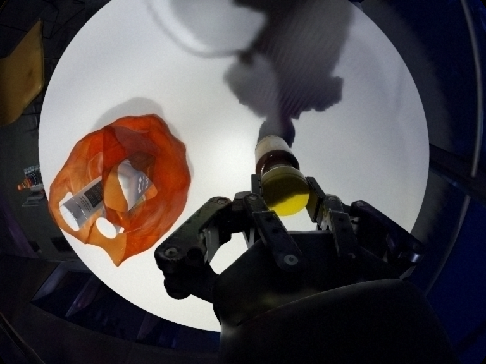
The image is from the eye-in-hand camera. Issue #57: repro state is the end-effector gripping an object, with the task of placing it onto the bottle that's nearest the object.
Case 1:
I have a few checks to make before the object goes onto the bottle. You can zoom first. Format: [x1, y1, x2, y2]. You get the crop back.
[210, 120, 320, 230]
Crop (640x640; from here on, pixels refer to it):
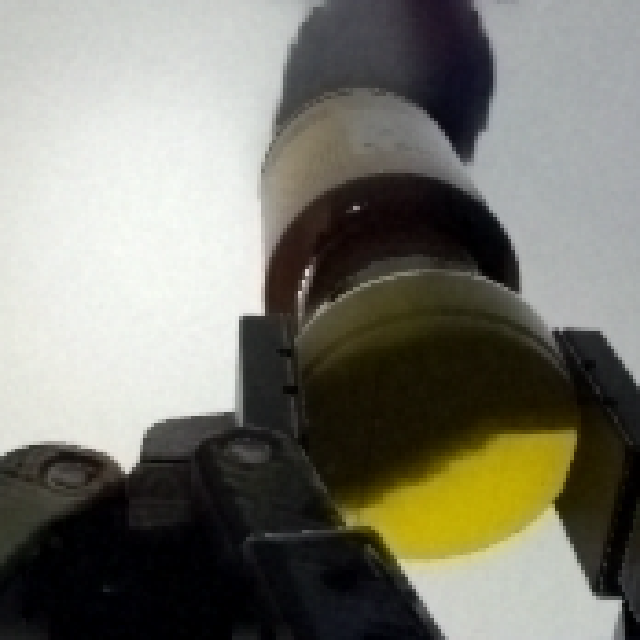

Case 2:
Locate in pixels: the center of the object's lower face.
[421, 390]

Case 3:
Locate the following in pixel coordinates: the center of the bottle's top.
[411, 357]

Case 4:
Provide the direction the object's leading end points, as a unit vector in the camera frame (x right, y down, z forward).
[0.03, -0.60, 0.80]

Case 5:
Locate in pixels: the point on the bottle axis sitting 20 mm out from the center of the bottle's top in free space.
[427, 411]

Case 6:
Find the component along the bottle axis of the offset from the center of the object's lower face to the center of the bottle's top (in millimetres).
36.5 mm

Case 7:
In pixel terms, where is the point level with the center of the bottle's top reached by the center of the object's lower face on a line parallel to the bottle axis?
[392, 293]

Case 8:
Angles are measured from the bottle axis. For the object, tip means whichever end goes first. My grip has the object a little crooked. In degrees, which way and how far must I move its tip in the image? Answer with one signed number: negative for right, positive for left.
3°

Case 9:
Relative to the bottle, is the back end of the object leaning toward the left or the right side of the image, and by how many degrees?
Toward the left side, 3 degrees

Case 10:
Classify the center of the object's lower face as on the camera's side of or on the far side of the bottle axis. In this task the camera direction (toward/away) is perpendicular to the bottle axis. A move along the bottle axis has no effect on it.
Camera's side

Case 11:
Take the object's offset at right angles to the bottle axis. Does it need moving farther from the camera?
Yes.

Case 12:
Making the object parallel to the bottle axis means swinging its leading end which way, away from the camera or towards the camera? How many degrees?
Away, 11°

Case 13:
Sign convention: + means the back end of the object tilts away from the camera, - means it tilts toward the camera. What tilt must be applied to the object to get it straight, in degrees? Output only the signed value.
-11
